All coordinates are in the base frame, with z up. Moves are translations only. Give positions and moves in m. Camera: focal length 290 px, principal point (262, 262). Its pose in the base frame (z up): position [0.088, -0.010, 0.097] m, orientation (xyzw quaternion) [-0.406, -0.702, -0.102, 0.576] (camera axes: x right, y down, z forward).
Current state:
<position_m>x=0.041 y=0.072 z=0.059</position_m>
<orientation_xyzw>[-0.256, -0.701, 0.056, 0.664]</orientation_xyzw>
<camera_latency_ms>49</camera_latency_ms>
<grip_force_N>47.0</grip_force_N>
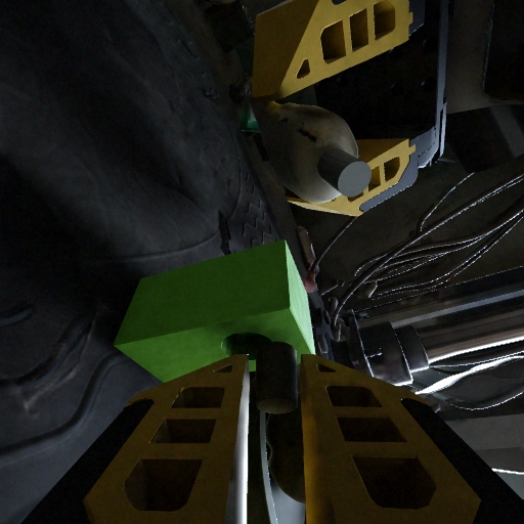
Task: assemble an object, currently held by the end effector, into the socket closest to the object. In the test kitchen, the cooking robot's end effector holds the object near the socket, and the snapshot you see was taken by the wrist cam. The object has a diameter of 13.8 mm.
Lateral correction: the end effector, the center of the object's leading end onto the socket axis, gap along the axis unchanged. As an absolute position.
x=0.041 y=0.070 z=0.049
